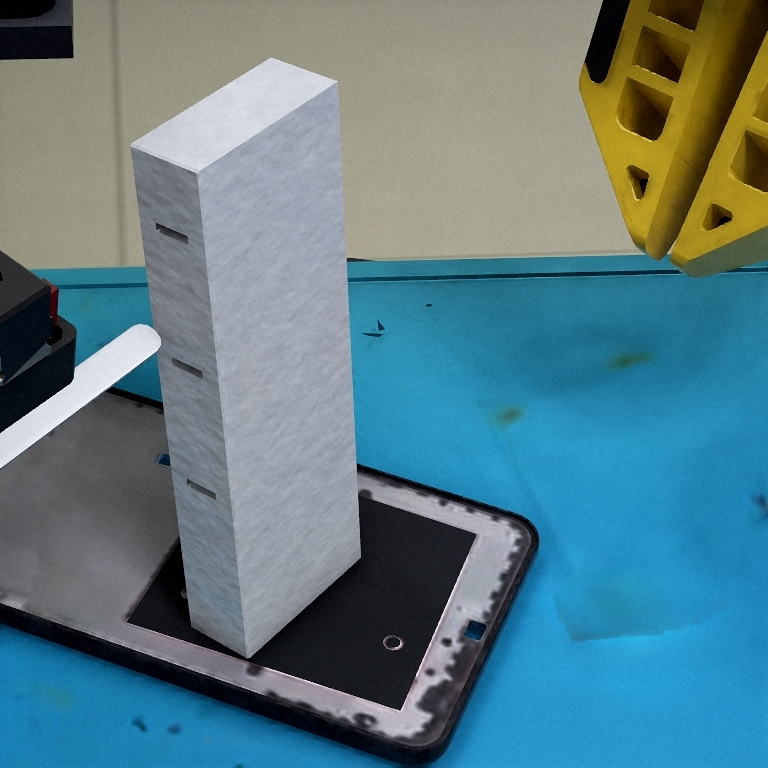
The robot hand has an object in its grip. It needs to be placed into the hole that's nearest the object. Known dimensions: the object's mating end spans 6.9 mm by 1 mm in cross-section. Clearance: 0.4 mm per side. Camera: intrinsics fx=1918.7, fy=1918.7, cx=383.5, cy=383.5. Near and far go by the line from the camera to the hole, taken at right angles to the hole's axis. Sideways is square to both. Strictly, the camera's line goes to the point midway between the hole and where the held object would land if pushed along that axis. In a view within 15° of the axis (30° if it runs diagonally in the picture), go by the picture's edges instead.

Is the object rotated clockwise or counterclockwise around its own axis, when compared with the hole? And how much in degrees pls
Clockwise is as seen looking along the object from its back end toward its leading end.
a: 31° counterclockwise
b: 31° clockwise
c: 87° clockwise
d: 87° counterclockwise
b

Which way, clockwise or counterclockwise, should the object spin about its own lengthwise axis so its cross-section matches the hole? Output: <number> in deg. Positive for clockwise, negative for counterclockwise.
-31

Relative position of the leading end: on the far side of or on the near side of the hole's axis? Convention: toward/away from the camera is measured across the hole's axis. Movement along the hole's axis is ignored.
Far side

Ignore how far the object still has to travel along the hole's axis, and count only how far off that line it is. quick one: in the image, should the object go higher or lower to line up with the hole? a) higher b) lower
b

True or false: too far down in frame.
False

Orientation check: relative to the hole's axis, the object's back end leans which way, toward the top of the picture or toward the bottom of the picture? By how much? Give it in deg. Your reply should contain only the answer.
Down, 1°

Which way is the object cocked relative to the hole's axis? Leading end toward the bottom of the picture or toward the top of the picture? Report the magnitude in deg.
Up, 1°

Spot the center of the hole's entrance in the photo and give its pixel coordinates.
(187, 368)

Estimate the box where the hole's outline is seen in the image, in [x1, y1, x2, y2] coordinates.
[171, 356, 203, 379]

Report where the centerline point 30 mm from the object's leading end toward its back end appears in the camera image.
(42, 414)

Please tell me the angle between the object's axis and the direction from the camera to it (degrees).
57°

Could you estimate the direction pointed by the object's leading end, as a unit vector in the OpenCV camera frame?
[0.61, -0.52, 0.61]

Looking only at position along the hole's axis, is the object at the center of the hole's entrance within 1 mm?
Yes

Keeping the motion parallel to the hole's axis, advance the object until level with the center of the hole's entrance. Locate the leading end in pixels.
(156, 330)

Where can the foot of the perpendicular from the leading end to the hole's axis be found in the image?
(185, 369)

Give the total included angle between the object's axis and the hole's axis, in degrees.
1°

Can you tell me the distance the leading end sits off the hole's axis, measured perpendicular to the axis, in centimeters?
0.92 cm
